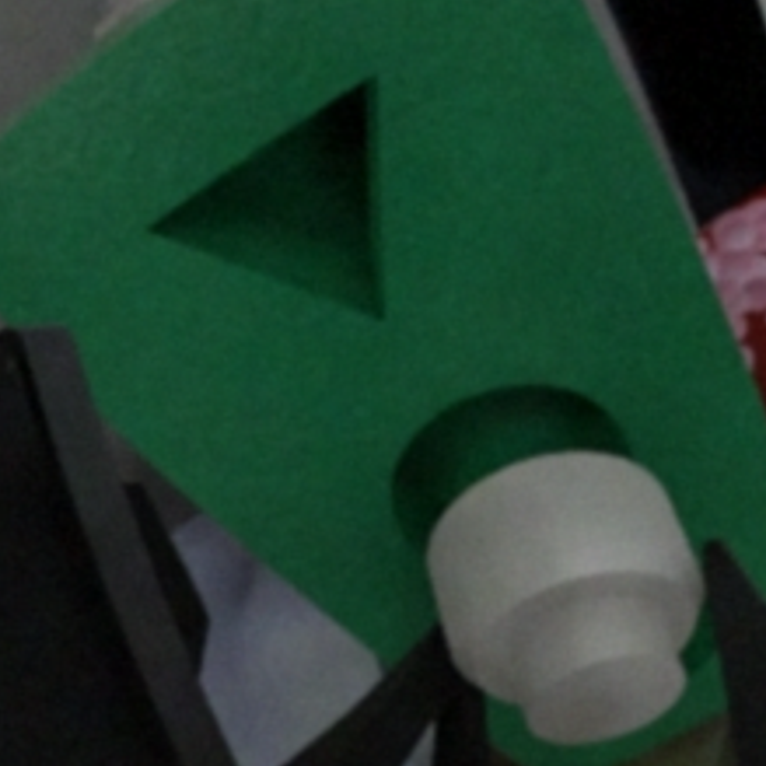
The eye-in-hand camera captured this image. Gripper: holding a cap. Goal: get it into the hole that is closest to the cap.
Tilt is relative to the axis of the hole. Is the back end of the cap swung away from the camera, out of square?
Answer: Yes
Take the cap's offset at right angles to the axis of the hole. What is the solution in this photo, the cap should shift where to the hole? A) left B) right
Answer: A
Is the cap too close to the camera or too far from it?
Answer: Too far
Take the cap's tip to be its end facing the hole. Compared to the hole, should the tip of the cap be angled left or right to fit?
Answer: Left.
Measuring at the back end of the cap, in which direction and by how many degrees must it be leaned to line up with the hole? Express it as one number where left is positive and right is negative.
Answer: -2°
